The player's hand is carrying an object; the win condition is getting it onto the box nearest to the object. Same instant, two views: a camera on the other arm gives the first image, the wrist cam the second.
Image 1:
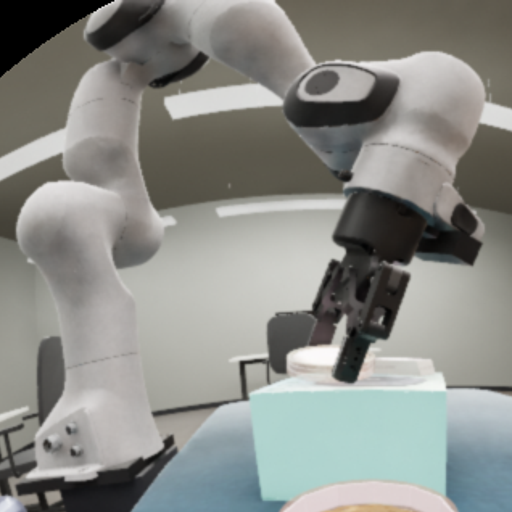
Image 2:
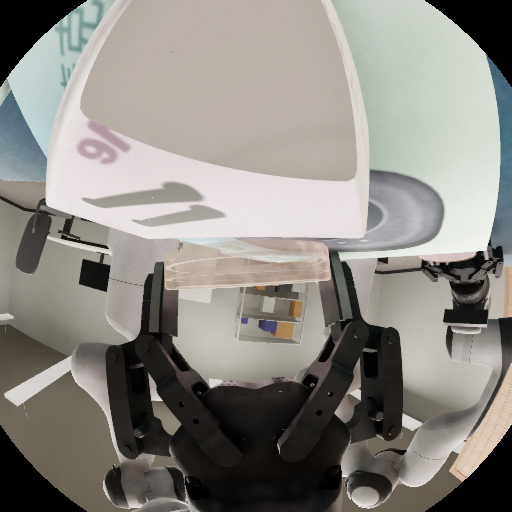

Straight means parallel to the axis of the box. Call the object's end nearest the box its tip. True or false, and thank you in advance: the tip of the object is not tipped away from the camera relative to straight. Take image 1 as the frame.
False
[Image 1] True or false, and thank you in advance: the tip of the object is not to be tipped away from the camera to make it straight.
True
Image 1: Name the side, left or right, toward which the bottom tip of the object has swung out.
left
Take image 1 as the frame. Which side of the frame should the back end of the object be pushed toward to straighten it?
Left
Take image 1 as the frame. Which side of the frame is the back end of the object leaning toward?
Right
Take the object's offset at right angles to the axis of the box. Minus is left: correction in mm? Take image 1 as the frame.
28.0 mm
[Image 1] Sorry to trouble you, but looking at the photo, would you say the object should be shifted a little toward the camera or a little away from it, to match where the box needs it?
away
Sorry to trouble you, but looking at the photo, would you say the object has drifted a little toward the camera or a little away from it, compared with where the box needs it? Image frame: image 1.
toward
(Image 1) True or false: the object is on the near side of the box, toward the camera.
True
